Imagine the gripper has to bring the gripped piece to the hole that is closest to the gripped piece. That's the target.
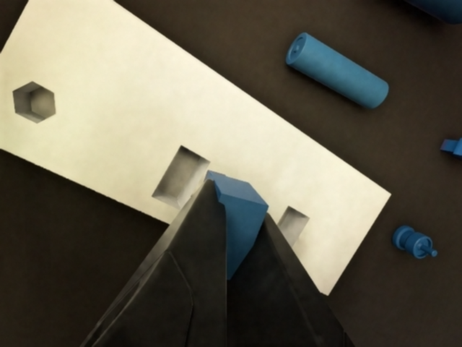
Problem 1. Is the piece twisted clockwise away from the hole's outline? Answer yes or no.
No

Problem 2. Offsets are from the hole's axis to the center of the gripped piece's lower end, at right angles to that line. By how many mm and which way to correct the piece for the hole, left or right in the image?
6.5 mm left

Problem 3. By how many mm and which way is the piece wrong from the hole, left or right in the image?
6.5 mm right

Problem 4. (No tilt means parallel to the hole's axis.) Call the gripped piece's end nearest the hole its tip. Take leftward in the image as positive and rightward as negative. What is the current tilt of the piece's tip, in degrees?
-4°

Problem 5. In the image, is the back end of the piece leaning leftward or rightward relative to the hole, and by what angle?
Leftward, 4°

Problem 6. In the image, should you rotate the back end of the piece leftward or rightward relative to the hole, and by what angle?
Rightward, 4°

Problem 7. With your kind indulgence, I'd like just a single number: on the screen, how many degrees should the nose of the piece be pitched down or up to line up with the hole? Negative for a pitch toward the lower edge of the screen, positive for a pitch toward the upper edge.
-4°

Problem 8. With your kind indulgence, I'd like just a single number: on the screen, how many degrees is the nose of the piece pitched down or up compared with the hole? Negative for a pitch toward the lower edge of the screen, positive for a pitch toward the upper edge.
+4°

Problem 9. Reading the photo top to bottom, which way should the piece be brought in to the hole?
Toward the top
